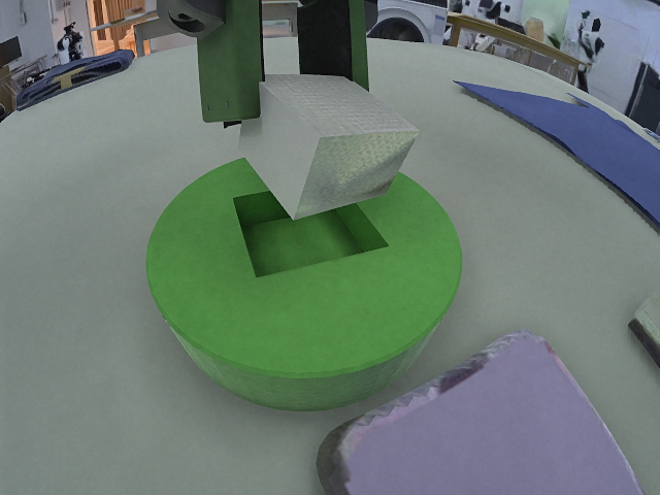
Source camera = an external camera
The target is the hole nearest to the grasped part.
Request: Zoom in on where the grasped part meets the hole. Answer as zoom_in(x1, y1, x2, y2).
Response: zoom_in(140, 0, 470, 330)
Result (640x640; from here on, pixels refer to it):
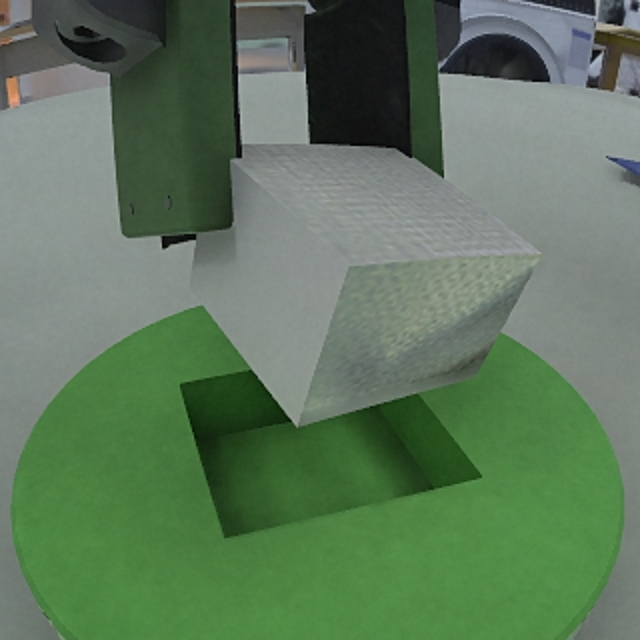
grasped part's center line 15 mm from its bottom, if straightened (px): x=336, y=224
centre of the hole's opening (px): x=316, y=425
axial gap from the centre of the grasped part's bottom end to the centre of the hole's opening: 13.3 mm
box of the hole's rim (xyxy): [180, 347, 482, 540]
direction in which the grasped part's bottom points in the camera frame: [-0.30, 0.61, 0.74]
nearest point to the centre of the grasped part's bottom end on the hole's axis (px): x=316, y=345
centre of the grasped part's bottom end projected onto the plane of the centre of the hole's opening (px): x=332, y=408

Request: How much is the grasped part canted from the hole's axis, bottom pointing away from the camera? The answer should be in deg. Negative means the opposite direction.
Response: +7

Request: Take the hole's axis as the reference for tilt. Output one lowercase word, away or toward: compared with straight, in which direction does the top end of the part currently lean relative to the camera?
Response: toward

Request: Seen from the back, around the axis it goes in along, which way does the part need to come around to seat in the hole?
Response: Clockwise

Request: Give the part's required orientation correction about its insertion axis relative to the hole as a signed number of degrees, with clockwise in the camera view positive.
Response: 16°
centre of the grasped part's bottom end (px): x=333, y=329

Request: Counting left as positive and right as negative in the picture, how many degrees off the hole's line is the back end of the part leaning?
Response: -14°

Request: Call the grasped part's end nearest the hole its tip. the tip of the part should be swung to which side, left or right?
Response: right

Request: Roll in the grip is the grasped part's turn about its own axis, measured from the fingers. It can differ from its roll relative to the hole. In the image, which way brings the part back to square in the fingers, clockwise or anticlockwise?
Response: anticlockwise

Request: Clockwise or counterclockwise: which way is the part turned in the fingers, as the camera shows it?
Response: clockwise

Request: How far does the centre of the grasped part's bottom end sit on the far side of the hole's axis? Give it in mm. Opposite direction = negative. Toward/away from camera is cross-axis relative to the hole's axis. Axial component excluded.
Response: +4.0

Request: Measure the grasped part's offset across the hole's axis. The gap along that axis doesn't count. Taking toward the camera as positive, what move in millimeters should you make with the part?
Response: 4.0 mm
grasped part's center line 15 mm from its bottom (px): x=367, y=233
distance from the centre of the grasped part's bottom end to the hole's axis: 4.5 mm
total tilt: 16°
